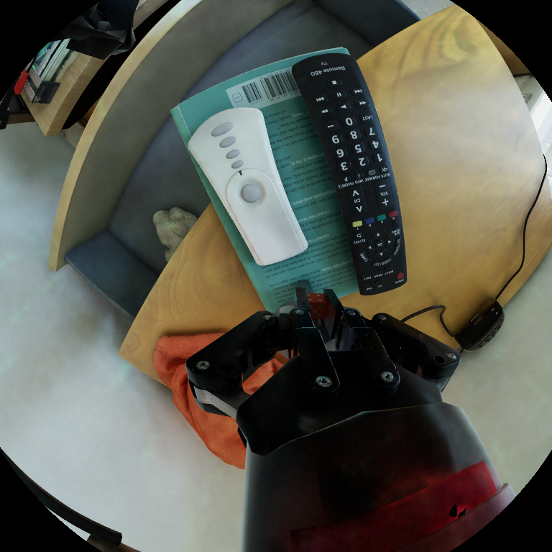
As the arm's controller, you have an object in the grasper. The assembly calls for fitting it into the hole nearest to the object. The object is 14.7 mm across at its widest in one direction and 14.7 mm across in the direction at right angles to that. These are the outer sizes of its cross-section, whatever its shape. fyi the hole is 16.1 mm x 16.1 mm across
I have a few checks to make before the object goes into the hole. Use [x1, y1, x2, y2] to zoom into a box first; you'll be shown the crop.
[240, 260, 340, 360]
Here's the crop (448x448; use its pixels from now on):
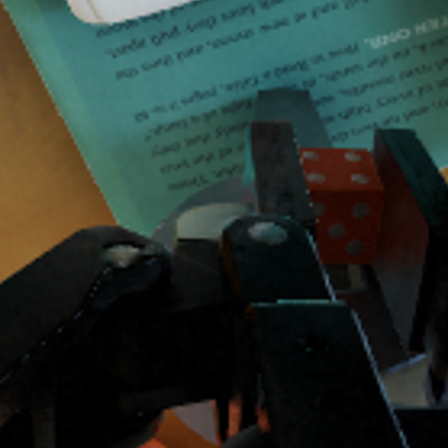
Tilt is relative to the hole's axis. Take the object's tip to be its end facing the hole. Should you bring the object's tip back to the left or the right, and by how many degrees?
The right, 3.9°
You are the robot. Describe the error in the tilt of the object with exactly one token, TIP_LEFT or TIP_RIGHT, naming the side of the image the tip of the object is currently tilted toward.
TIP_LEFT
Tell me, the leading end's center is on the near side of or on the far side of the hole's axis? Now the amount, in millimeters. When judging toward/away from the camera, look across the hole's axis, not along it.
far side, 1.8 mm
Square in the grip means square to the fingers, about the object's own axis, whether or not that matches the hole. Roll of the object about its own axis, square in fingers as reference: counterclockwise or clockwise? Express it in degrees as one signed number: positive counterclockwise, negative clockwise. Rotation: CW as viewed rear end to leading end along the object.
-0.2
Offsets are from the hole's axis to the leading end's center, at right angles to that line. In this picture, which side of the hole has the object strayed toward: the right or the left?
It has strayed toward the right.
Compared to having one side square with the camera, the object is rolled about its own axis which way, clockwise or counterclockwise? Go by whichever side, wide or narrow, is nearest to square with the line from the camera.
counterclockwise
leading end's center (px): (324, 240)
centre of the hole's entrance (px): (311, 259)
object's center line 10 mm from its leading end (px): (331, 191)
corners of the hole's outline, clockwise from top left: (262, 232), (351, 228), (363, 288), (268, 291)
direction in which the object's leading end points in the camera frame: [-0.04, 0.91, 0.42]
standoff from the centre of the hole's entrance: 2.8 mm
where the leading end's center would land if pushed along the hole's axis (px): (323, 253)
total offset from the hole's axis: 2.7 mm
